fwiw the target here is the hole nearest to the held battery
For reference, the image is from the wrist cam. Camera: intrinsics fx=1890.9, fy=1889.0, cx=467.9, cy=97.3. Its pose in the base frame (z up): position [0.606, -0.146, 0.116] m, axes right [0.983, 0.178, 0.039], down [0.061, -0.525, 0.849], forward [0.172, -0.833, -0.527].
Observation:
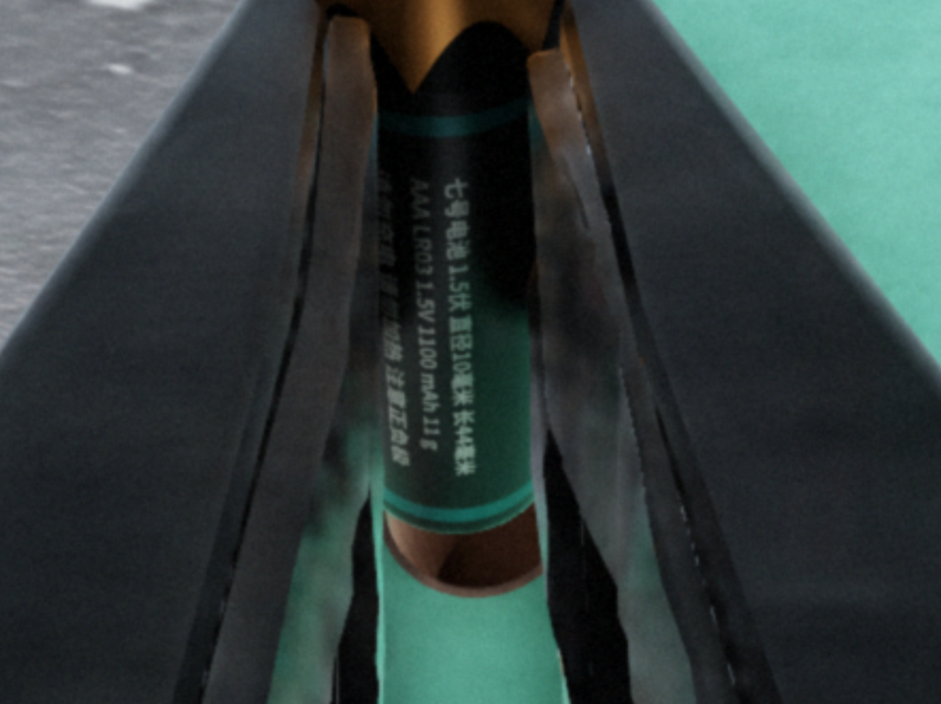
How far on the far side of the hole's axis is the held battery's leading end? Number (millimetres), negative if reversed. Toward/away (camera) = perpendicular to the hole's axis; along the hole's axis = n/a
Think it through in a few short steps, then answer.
Leading end at [455, 457], hole at [478, 494]
Gap along the axis ≈ 11.1 mm
Pushed straight in, it lands at [481, 527]
Its miss has a component of 32.0 px closer to the camera
Scale that way ≈ 16.79 px/mm
Offset = 32.0 / 16.79 = 1.9 mm
Answer: -1.9

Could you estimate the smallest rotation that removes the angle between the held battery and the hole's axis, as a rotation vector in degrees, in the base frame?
[14, 4, 7]

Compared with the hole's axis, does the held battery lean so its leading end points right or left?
Left

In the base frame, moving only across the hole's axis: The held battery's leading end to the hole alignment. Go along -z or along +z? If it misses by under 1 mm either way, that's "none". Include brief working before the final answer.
Move right ≈ 0.4 mm, along [0.91, 0.29, -0.29]
Move farther from the camera ≈ 1.9 mm, along [-0.28, -0.09, -0.96]
z: 0.4 × -0.29 + 1.9 × -0.96 = -1.9 mm
Answer: -z

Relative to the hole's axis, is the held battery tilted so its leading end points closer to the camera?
Yes

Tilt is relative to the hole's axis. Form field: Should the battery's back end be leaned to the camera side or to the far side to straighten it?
The back end should be leaned 12° to the camera side.

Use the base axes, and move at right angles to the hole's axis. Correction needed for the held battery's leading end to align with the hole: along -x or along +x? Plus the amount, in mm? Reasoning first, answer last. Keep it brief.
Move right ≈ 0.4 mm, along [0.91, 0.29, -0.29]
Move farther from the camera ≈ 1.9 mm, along [-0.28, -0.09, -0.96]
x: 0.4 × 0.91 + 1.9 × -0.28 = -0.2 mm
Answer: -x, 0.2 mm

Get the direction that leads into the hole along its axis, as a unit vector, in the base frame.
[0.30, -0.95, 0.00]
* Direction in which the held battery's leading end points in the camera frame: [0.02, 0.72, 0.69]
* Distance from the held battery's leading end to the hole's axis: 2.0 mm
